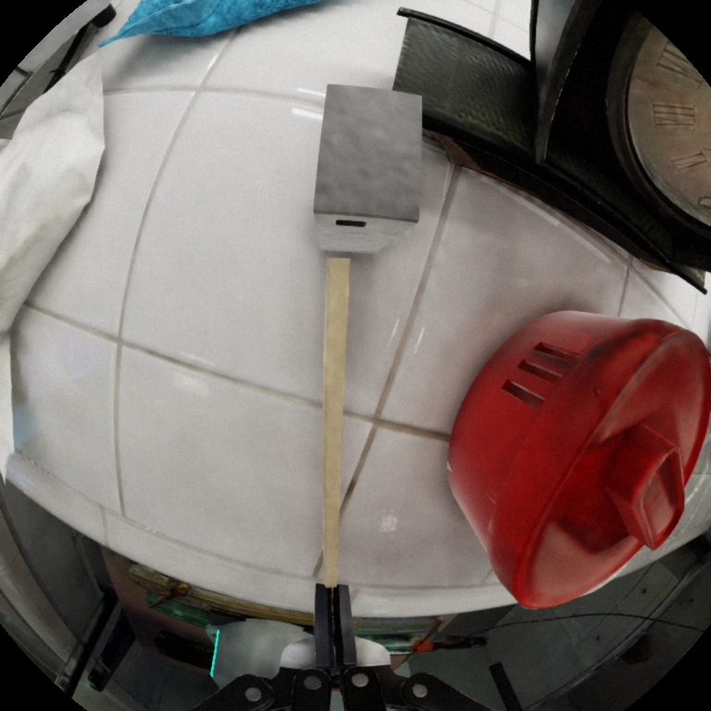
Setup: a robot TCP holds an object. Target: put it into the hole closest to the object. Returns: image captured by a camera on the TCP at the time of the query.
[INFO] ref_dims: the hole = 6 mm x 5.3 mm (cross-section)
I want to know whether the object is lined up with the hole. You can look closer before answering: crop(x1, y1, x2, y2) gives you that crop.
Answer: crop(200, 200, 450, 450)
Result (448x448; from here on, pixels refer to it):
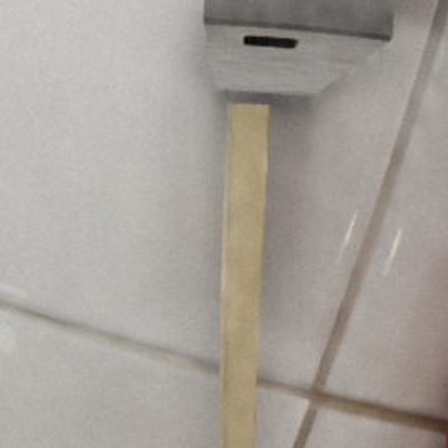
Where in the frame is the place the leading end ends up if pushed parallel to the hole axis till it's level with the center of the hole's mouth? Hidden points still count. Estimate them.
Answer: (252, 45)
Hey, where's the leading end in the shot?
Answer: (248, 104)
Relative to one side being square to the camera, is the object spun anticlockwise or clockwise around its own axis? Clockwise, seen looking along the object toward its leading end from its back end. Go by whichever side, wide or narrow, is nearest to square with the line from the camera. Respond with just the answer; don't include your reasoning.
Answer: clockwise
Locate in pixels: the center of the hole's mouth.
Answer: (270, 42)
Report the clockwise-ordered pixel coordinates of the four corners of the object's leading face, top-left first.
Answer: (226, 103), (263, 104), (271, 105), (232, 103)
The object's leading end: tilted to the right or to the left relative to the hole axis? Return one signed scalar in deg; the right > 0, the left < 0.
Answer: -0.9
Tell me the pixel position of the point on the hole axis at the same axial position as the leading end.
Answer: (266, 102)
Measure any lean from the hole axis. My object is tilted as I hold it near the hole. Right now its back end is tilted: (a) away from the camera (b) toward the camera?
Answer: a
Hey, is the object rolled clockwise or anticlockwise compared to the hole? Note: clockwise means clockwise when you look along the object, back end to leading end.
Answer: clockwise
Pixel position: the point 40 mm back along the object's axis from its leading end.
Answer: (237, 409)
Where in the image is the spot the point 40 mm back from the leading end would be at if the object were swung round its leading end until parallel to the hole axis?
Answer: (231, 427)
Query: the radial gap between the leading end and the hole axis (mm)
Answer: 3.2 mm
